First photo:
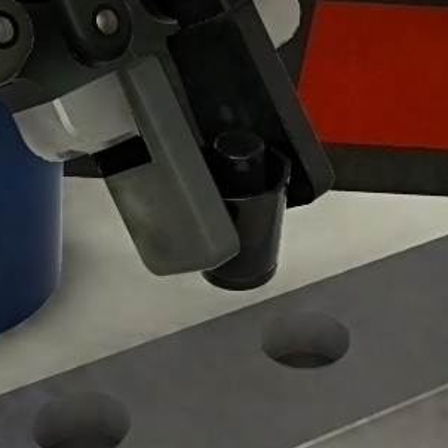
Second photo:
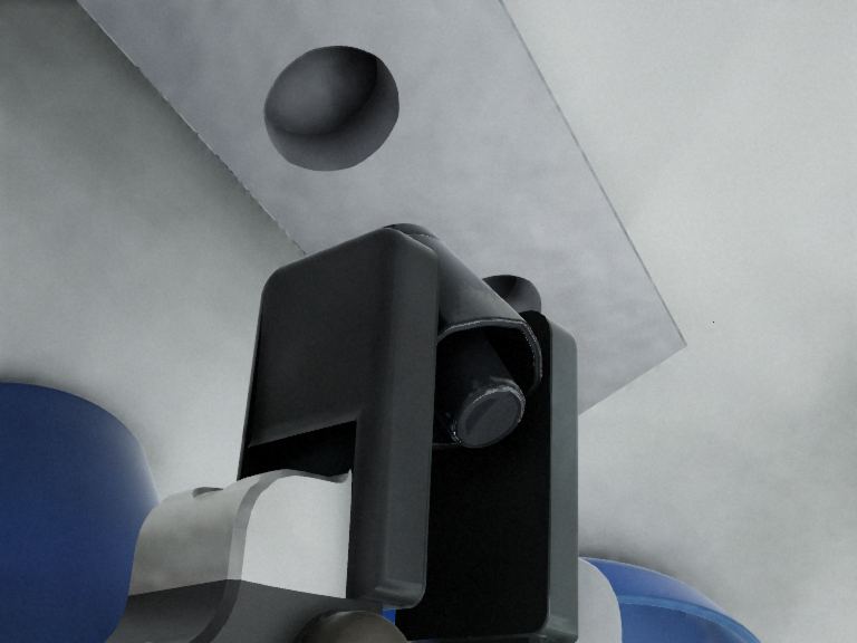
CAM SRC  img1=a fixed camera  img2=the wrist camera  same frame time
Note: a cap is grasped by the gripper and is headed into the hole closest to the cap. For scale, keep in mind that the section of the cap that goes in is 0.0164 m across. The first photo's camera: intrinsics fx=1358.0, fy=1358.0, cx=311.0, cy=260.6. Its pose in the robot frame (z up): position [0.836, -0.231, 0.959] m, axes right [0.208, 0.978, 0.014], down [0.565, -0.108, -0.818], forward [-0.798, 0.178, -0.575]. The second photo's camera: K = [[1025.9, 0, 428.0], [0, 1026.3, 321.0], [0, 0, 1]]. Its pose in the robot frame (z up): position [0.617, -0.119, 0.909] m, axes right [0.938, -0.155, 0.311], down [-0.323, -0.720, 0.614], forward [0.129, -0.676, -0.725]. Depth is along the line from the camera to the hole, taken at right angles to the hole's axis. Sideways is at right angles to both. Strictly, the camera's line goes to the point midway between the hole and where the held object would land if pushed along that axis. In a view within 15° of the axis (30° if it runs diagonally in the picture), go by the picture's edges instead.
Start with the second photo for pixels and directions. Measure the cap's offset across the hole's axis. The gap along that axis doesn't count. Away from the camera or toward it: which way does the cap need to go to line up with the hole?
toward
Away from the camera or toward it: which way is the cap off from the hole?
away
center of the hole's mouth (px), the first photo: (305, 339)
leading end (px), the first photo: (237, 265)
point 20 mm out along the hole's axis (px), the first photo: (306, 255)
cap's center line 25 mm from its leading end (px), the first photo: (238, 157)
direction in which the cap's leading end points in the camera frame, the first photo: [-0.04, 0.76, 0.64]
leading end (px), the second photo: (390, 273)
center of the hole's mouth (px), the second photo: (333, 111)
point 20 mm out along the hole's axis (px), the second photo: (375, 191)
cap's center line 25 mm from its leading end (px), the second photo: (476, 400)
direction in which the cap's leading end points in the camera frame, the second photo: [-0.39, -0.58, 0.72]
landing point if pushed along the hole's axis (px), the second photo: (351, 192)
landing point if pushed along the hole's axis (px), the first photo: (239, 346)
